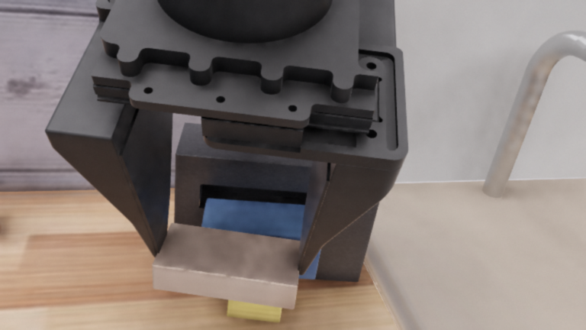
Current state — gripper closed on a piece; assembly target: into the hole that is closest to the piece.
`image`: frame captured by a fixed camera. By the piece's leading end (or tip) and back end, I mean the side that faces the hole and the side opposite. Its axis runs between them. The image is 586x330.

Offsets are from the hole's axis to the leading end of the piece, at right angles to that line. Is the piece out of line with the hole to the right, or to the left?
left
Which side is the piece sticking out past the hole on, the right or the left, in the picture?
left
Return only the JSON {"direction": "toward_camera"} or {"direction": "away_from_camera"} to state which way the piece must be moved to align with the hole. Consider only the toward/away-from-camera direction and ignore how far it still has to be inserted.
{"direction": "away_from_camera"}
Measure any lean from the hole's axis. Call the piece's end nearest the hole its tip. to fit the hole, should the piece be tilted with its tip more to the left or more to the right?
left
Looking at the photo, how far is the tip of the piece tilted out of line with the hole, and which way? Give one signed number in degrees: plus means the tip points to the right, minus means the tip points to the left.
7.5°
